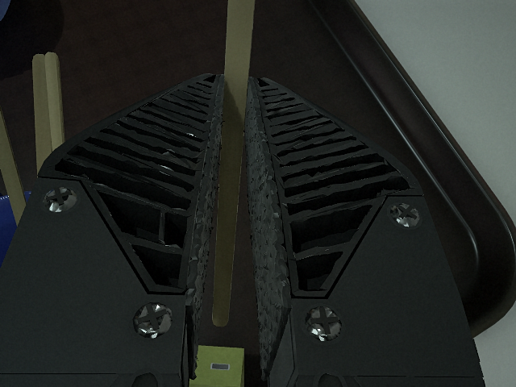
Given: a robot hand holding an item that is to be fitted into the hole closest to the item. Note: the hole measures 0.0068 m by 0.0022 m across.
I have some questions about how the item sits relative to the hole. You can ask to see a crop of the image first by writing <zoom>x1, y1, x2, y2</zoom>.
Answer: <zoom>150, 237, 300, 387</zoom>
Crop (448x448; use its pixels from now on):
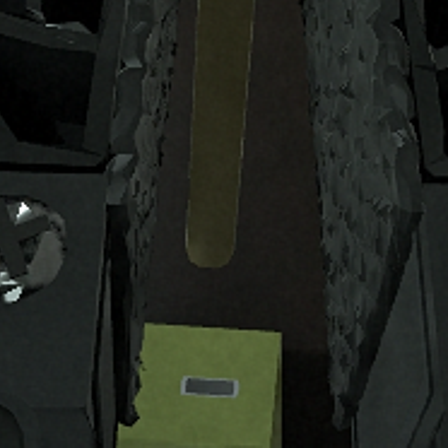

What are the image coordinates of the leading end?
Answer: (209, 263)

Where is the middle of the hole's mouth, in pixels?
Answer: (209, 387)

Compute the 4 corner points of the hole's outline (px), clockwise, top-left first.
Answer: (186, 378), (235, 381), (233, 396), (184, 393)

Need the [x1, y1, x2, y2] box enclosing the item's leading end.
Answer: [188, 257, 229, 269]

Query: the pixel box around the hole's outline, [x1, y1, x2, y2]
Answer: [184, 378, 235, 396]

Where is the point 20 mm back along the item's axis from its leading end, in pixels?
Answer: (216, 152)

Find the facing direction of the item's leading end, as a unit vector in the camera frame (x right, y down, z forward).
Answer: [-0.09, 0.82, 0.57]

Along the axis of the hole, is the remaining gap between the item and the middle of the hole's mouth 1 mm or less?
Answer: No

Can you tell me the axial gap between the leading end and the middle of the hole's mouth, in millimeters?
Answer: 27.6

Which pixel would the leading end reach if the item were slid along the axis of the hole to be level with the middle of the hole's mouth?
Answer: (215, 376)

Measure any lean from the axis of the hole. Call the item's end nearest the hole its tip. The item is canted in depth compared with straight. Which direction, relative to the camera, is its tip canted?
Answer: Toward the camera

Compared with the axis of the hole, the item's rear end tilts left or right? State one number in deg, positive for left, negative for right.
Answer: -5

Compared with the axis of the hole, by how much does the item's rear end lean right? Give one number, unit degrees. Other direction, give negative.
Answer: 5

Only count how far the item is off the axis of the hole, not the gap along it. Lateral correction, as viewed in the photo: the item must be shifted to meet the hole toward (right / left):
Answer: Left

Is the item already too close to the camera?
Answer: No
